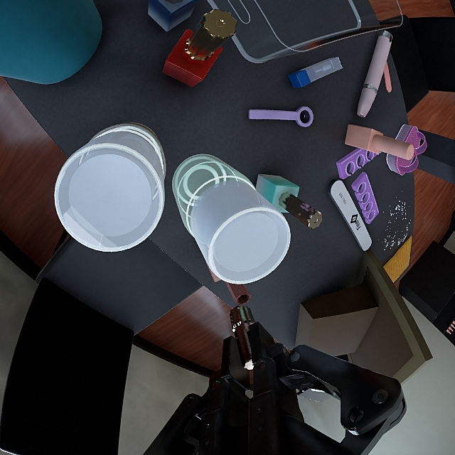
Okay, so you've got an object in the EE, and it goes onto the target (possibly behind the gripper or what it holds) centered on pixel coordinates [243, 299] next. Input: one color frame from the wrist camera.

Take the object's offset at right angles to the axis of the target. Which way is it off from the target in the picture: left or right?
Left

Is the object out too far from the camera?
Yes

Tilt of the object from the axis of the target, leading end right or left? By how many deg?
Right, 8°

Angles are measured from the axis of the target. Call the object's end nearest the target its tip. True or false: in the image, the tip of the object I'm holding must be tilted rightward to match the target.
False

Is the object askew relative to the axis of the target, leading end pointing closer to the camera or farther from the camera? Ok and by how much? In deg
Farther, 4°

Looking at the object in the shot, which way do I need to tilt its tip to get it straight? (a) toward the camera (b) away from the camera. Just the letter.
a

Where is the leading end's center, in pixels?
(239, 312)

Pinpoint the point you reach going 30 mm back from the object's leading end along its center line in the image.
(248, 343)

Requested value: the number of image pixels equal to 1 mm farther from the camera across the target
0.8

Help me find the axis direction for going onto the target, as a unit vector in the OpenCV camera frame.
[-0.32, -0.46, 0.83]

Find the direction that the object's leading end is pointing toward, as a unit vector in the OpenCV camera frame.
[-0.17, -0.45, 0.88]

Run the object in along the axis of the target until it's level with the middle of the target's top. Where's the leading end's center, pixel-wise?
(237, 307)
